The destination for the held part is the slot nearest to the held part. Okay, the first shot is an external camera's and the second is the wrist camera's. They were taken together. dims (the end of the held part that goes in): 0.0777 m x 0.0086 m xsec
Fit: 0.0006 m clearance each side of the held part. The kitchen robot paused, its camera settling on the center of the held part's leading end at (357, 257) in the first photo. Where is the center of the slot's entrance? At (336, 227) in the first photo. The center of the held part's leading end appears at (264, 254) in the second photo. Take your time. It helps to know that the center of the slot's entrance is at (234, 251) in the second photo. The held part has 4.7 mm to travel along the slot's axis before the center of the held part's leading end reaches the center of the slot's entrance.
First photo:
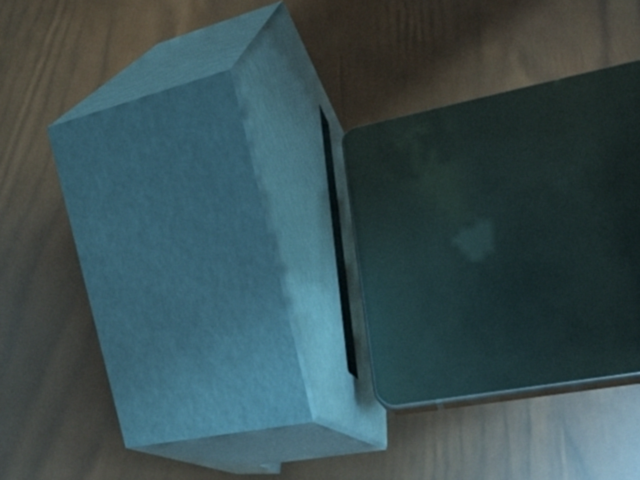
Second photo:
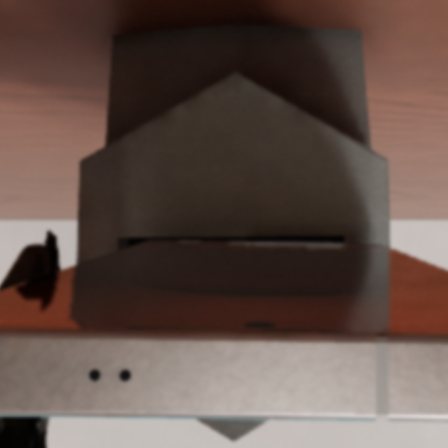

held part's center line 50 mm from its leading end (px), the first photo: (564, 218)
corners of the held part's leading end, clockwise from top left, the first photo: (339, 133), (346, 151), (380, 411), (373, 404)
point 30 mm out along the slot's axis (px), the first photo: (450, 201)
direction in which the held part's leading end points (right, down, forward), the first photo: [-0.96, 0.19, 0.19]
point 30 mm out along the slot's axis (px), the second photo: (230, 264)
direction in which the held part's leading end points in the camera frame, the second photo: [-0.02, 0.18, 0.98]
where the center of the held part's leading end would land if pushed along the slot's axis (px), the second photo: (264, 252)
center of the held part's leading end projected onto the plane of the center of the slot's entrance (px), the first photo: (340, 261)
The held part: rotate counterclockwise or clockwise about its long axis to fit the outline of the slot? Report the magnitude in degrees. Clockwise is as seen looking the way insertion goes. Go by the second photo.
counterclockwise, 1°
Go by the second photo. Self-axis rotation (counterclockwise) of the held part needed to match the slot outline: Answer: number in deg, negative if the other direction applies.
1
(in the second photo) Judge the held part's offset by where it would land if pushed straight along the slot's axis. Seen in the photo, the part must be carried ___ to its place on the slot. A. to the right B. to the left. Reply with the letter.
B
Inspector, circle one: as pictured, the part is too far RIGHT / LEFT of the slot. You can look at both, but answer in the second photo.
Right
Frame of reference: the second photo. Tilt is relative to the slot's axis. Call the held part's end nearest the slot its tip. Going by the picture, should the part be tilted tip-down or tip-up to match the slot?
tip-up
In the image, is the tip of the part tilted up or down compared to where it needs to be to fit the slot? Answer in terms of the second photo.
down
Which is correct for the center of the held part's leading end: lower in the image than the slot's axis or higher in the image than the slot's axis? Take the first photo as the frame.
lower
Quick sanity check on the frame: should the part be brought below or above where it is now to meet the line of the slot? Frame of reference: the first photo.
Above
